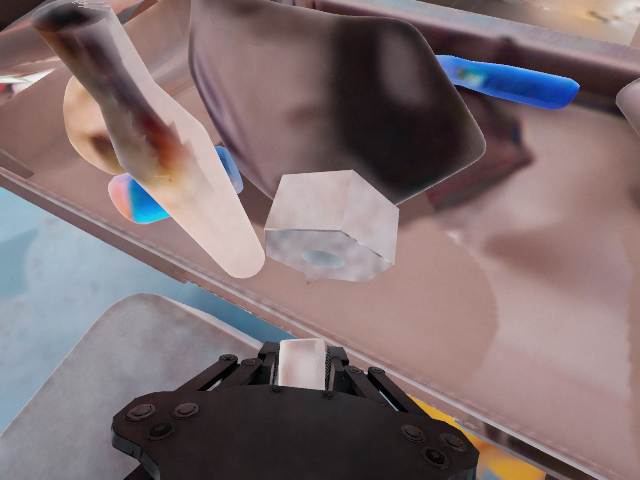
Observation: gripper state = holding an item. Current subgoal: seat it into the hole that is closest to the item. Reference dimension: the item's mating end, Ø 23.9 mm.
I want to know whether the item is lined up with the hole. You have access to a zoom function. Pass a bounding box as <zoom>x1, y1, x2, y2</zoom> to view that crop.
<zoom>180, 200, 390, 410</zoom>
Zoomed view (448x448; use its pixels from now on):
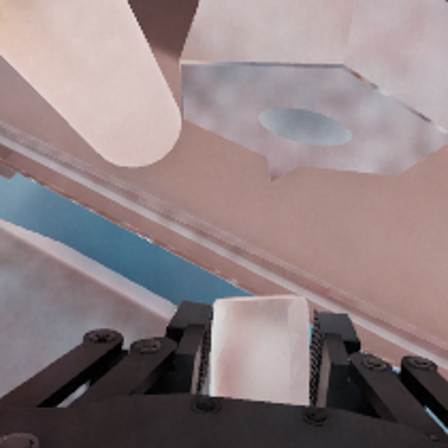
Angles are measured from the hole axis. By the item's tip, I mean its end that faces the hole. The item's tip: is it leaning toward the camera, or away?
toward
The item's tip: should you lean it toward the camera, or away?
away
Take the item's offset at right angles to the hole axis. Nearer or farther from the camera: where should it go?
nearer
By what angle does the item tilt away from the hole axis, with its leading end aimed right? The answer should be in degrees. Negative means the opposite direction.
-14.1
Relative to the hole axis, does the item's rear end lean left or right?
right
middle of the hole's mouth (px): (304, 128)
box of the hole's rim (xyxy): [258, 107, 351, 145]
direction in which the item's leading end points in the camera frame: [-0.03, -0.94, 0.33]
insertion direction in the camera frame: [0.21, -0.88, 0.42]
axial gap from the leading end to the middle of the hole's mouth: 42 mm
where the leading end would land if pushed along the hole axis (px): (294, 143)
